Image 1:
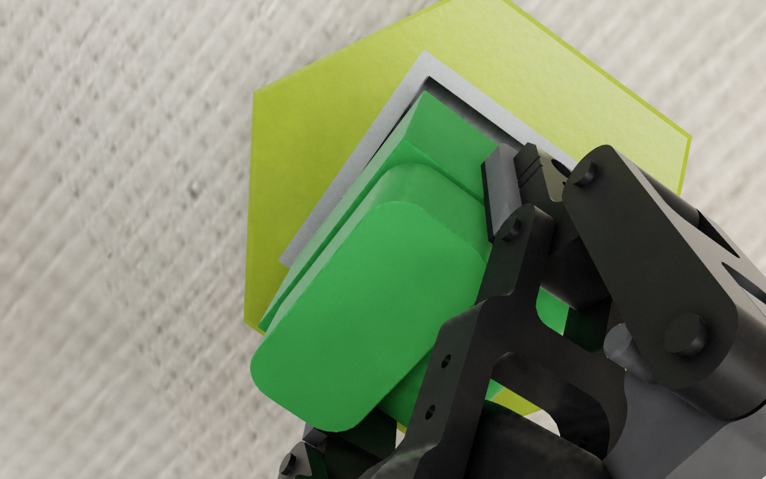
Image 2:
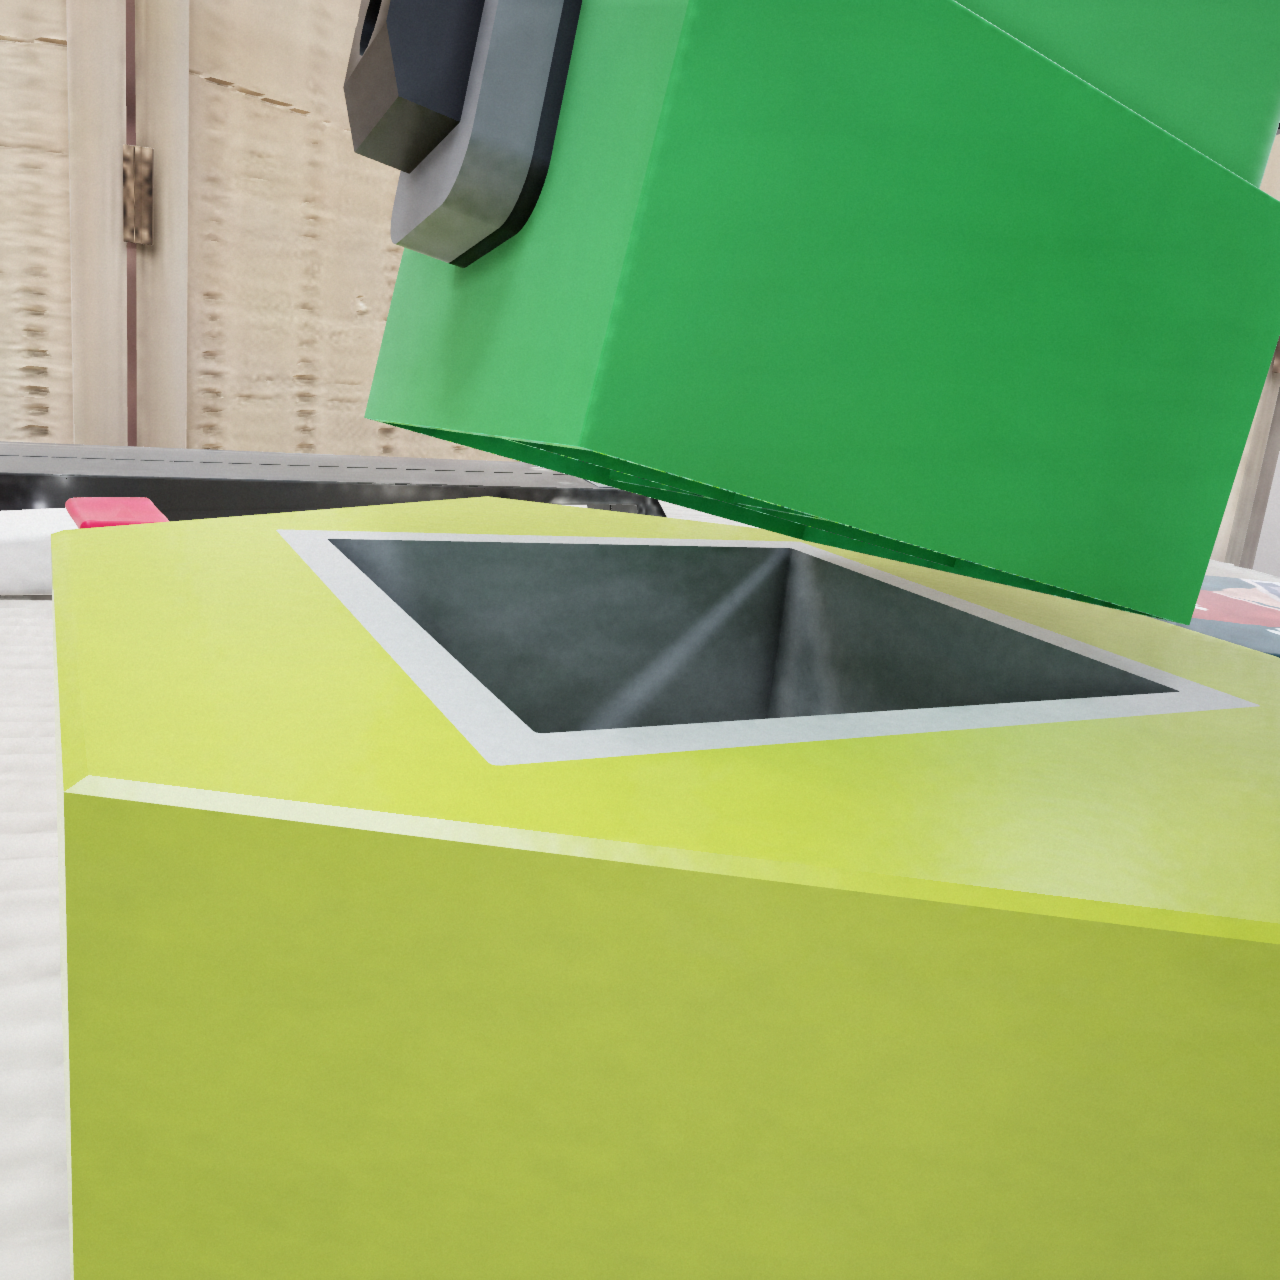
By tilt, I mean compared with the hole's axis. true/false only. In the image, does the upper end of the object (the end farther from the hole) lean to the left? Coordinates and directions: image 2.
false

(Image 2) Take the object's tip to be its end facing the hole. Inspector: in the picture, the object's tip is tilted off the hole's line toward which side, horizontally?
Left

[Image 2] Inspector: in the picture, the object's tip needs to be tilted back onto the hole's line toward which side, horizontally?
Right

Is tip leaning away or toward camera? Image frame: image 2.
toward

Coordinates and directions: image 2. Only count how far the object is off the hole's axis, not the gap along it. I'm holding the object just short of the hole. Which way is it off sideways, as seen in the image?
Right.

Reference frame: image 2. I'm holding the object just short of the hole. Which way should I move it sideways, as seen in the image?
Left.

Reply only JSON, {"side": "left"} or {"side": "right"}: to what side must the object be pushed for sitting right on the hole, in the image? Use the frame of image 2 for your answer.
{"side": "left"}
